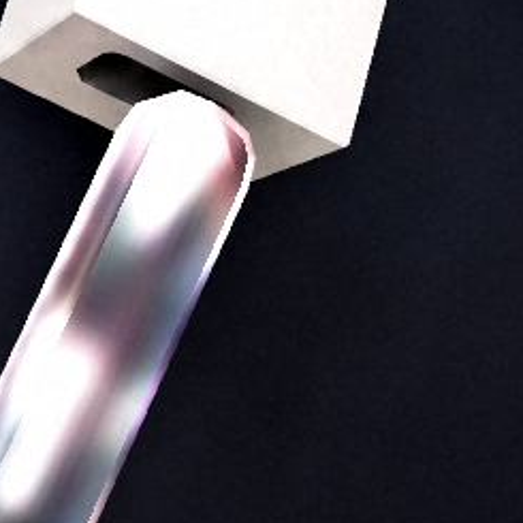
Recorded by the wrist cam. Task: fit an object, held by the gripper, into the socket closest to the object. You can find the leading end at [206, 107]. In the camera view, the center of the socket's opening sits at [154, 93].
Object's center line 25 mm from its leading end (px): [128, 275]
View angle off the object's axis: 70 deg
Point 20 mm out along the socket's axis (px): [115, 226]
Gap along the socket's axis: 3.1 mm
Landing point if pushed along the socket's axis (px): [212, 87]
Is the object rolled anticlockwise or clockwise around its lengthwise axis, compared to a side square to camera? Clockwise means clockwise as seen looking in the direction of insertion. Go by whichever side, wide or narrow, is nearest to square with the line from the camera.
Clockwise
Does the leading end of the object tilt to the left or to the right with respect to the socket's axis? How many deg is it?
9 deg right
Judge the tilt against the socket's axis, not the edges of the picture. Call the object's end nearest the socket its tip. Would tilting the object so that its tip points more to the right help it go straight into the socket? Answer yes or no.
no
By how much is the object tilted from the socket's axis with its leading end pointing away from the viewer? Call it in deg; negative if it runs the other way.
-4
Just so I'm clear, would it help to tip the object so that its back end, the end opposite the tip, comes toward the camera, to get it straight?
Yes
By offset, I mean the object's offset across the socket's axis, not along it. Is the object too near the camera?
Yes
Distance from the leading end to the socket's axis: 10.3 mm
